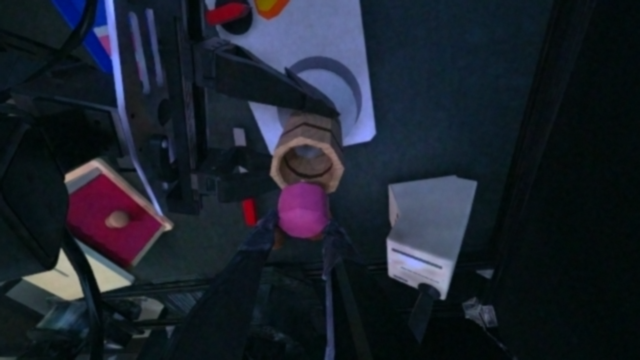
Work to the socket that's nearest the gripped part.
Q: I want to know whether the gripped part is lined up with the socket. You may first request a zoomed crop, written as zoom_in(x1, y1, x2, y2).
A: zoom_in(220, 100, 370, 250)
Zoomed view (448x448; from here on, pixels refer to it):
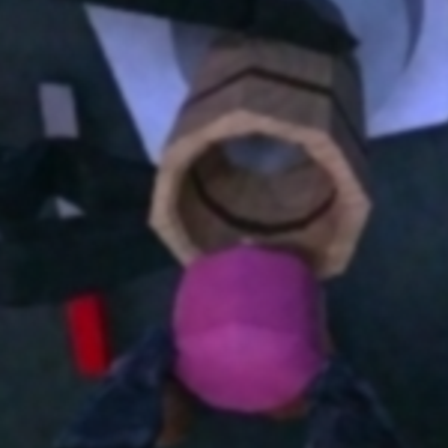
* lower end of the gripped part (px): (252, 273)
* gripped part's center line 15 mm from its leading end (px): (247, 339)
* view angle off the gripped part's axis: 54°
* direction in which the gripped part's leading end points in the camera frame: [0.01, -0.78, 0.63]
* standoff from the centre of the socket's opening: 7 mm
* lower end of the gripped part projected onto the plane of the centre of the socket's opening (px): (255, 252)

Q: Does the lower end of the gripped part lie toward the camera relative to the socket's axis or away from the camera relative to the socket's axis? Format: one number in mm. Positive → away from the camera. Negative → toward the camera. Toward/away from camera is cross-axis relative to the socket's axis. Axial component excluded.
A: 10

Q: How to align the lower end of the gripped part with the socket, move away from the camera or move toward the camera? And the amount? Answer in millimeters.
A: toward, 10 mm

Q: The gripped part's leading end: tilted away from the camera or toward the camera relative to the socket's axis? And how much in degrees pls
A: toward, 15°

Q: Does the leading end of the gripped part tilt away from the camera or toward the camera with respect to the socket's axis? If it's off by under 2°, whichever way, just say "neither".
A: toward

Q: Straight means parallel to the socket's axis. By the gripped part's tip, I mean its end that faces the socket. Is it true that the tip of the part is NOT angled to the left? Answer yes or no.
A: no

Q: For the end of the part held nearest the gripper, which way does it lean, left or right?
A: right
